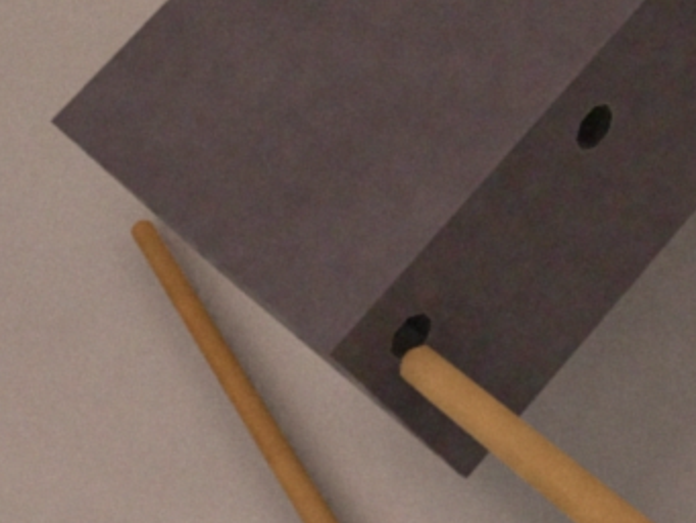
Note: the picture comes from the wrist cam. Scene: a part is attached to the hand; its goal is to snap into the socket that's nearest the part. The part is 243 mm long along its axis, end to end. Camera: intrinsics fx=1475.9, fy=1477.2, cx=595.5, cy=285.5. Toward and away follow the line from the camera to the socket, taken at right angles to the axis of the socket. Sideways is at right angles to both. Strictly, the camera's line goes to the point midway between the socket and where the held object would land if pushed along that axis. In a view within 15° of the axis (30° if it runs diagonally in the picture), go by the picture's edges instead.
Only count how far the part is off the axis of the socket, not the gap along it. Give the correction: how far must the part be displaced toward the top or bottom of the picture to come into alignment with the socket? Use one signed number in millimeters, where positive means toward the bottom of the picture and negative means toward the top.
-2 mm
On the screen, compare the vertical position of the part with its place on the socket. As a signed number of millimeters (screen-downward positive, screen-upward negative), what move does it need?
-2 mm
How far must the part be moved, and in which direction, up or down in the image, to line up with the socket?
2 mm up
